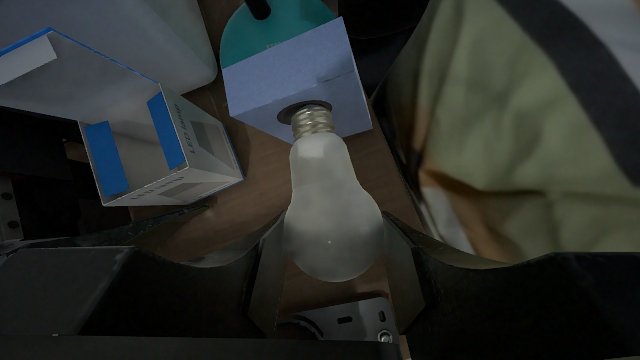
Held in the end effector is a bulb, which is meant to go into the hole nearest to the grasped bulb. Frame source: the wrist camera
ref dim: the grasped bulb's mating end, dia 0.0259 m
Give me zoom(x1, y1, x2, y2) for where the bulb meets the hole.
zoom(220, 40, 450, 270)
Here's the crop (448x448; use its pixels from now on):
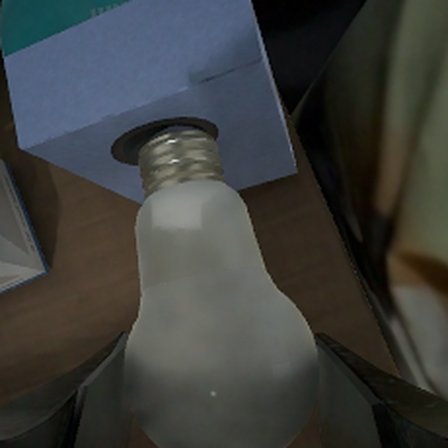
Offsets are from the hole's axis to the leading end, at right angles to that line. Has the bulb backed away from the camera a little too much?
No
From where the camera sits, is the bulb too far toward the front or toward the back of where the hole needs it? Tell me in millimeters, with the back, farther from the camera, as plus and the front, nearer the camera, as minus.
-12.7 mm
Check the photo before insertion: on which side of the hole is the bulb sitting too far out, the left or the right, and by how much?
The right, 3.5 mm
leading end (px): (173, 131)
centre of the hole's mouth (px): (165, 144)
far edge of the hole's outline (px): (169, 159)
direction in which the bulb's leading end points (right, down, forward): [-0.19, -0.97, 0.13]
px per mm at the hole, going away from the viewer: 1.1
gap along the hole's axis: 0.0019 m
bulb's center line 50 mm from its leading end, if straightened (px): (206, 284)
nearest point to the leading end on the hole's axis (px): (166, 149)
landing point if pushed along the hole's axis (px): (172, 126)
